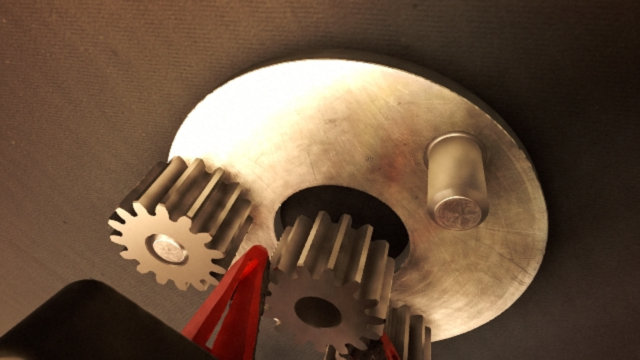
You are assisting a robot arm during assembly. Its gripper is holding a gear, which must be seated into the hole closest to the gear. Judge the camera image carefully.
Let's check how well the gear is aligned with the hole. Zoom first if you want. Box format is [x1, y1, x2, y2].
[230, 110, 480, 360]
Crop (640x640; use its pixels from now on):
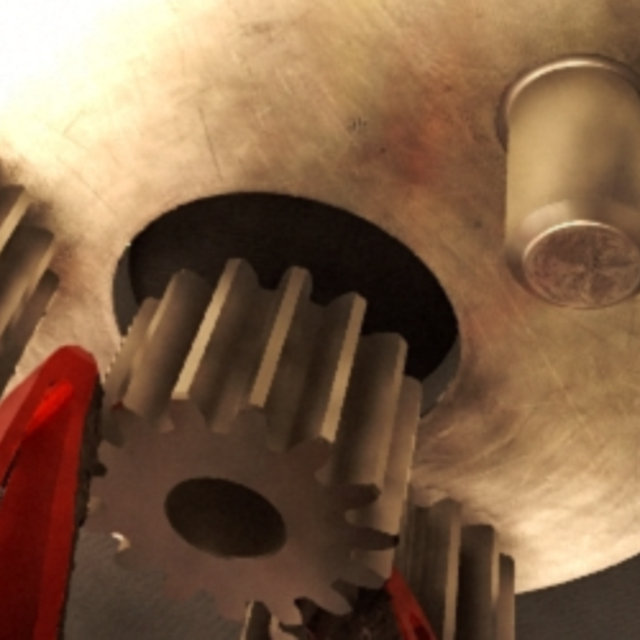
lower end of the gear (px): (271, 374)
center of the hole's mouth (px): (280, 331)
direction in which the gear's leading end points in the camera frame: [0.26, -0.55, 0.79]
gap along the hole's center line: 5 mm
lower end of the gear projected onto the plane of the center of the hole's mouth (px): (278, 346)
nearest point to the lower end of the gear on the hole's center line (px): (273, 359)
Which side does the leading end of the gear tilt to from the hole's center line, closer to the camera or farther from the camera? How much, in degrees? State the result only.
farther, 2.7 deg
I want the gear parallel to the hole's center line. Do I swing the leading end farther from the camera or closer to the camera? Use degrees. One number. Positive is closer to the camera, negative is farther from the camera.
+2.7
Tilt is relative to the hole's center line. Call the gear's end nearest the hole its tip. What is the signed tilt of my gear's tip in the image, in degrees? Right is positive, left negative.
2.5°
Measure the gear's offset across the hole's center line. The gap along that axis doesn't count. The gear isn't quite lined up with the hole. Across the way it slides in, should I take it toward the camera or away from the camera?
toward
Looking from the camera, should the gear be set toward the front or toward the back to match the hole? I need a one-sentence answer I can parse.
It should be set toward the front.
